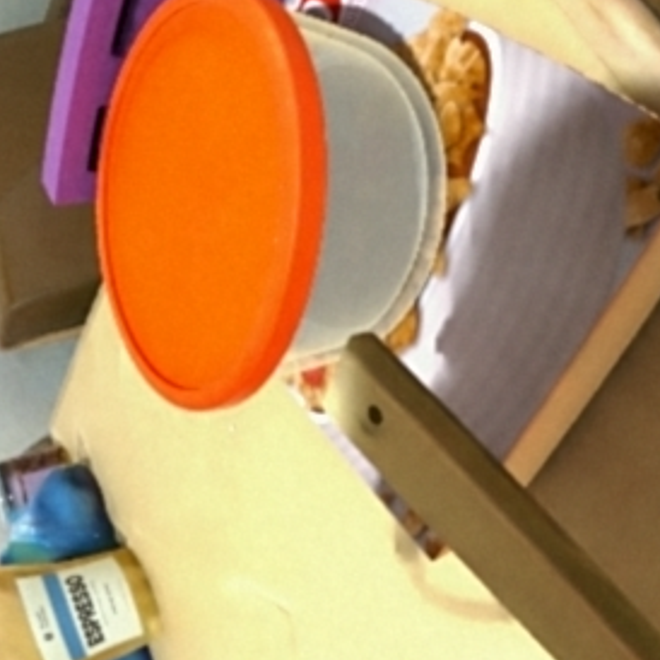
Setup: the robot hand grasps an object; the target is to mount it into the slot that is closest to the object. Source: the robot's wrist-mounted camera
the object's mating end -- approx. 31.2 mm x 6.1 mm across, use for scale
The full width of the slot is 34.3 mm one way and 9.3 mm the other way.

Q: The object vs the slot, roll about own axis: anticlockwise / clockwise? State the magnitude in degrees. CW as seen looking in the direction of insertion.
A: anticlockwise, 3 deg
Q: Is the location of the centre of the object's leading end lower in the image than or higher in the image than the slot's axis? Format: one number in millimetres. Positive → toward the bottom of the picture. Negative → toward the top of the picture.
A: -11.4
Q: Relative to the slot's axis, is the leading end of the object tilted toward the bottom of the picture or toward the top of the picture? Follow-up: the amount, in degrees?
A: up, 1 deg
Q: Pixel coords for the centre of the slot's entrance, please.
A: x=100, y=139
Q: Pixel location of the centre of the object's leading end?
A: x=342, y=369
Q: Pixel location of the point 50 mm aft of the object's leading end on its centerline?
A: x=464, y=504
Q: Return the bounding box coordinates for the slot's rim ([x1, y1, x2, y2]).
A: [85, 105, 116, 172]
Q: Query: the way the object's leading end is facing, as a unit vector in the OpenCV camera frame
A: [-0.63, -0.69, 0.36]
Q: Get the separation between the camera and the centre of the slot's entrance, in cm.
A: 31.8 cm
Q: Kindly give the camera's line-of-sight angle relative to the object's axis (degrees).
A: 61 deg
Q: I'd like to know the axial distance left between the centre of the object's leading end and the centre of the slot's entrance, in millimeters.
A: 187.3 mm
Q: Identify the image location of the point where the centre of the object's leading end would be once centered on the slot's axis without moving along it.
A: x=305, y=417
